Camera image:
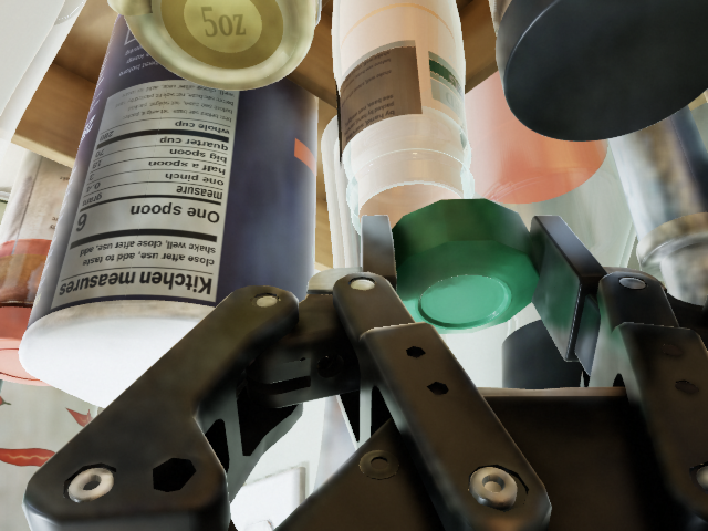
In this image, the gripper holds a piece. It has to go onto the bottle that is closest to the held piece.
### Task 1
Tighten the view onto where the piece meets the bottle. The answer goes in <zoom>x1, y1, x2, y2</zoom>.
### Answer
<zoom>310, 80, 610, 380</zoom>
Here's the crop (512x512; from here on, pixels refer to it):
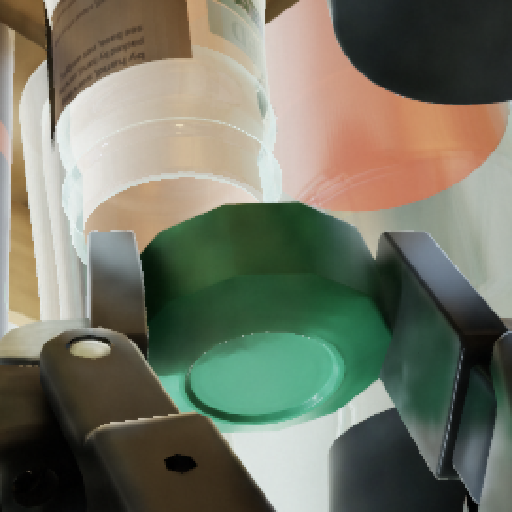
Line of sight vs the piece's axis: 50 degrees
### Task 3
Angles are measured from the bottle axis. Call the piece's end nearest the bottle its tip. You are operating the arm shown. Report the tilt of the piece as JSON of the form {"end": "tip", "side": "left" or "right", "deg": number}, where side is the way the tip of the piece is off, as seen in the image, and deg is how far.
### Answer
{"end": "tip", "side": "left", "deg": 2}
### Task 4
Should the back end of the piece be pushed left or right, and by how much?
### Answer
Left, 2°
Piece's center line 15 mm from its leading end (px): [259, 366]
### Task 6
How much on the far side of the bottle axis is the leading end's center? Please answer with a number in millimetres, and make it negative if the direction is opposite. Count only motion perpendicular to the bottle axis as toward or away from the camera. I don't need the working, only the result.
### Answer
-0.1
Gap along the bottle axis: 12.5 mm
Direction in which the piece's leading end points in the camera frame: [-0.02, -0.77, 0.64]
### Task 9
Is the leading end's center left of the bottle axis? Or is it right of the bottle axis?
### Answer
Right
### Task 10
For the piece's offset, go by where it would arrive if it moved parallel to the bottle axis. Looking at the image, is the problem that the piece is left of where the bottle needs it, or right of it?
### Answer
It's right of it.
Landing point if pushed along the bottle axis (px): [239, 228]
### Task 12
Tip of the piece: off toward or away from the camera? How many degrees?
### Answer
Away, 9°
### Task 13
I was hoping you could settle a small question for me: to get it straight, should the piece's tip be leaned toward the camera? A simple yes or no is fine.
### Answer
Yes
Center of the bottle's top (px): [174, 236]
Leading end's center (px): [246, 292]
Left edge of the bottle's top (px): [71, 247]
